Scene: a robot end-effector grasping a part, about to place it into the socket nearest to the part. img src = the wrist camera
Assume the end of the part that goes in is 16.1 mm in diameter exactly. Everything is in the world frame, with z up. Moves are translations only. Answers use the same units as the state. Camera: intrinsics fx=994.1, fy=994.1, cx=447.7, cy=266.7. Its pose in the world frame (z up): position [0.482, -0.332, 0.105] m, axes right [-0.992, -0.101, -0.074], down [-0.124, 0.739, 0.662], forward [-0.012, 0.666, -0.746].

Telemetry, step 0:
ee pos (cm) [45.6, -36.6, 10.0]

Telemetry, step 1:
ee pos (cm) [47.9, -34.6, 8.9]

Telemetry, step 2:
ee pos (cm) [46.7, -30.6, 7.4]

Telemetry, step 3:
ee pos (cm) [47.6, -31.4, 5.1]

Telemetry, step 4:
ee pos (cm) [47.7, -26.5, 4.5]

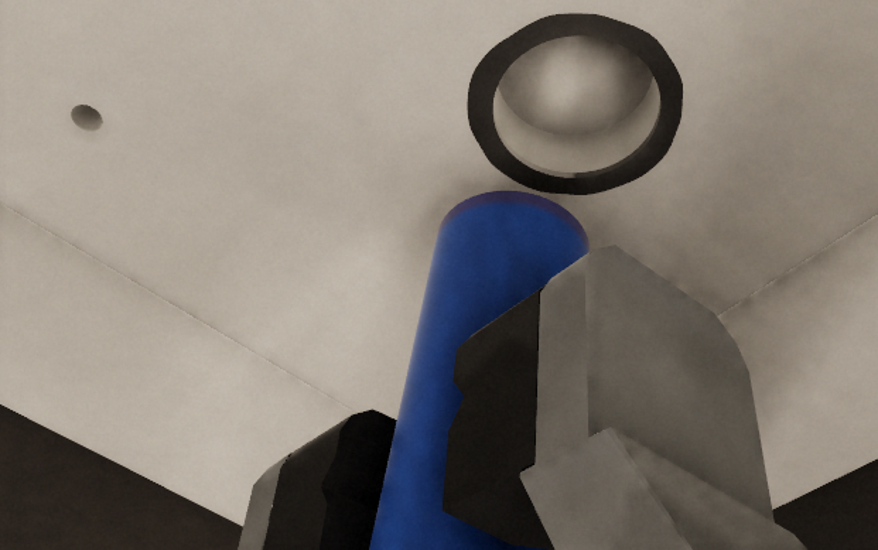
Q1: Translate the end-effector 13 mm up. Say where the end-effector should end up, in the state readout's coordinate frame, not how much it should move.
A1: [47.7, -26.5, 5.8]
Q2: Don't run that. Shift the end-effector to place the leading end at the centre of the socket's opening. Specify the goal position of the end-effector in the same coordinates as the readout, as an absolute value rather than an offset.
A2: [47.2, -27.7, 3.6]
